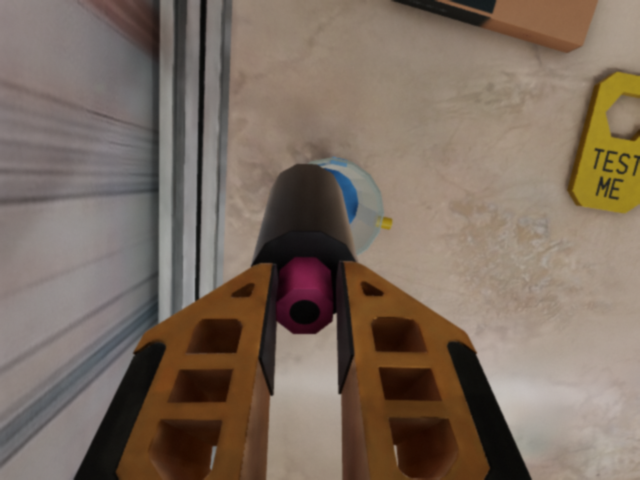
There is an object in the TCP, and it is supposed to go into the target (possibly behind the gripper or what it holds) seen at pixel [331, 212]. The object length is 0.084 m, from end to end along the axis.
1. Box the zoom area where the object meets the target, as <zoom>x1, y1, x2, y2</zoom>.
<zoom>170, 60, 530, 420</zoom>
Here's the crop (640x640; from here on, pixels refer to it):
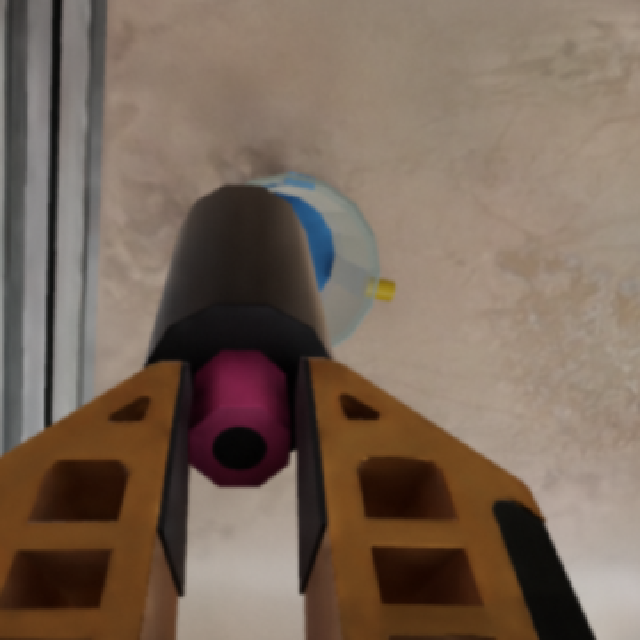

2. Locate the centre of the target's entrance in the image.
(287, 271)

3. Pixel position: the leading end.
(242, 245)

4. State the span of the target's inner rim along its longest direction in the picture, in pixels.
168 px

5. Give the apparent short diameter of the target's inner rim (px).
163 px

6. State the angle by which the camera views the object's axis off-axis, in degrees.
21 deg

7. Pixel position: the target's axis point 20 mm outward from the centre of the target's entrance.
(292, 278)

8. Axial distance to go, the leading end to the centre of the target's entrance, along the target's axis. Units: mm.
Hard to tell when looking along the axis: roughly 1 to 21 mm. A side view would settle it.

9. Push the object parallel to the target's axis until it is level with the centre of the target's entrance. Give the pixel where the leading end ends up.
(242, 243)

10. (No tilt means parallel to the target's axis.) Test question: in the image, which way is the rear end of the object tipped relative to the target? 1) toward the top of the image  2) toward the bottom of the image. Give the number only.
2

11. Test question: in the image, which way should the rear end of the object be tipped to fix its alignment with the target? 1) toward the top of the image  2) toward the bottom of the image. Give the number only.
1

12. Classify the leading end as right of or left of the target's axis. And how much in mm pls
Left, 12.2 mm

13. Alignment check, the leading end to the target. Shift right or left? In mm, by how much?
Right, 12.2 mm

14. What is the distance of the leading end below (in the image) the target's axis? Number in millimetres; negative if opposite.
-7.5

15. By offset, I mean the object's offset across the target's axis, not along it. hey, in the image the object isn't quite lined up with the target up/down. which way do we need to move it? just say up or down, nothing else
down

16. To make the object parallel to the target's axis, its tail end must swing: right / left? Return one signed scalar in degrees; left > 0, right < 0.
-1

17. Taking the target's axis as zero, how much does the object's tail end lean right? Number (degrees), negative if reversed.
-1
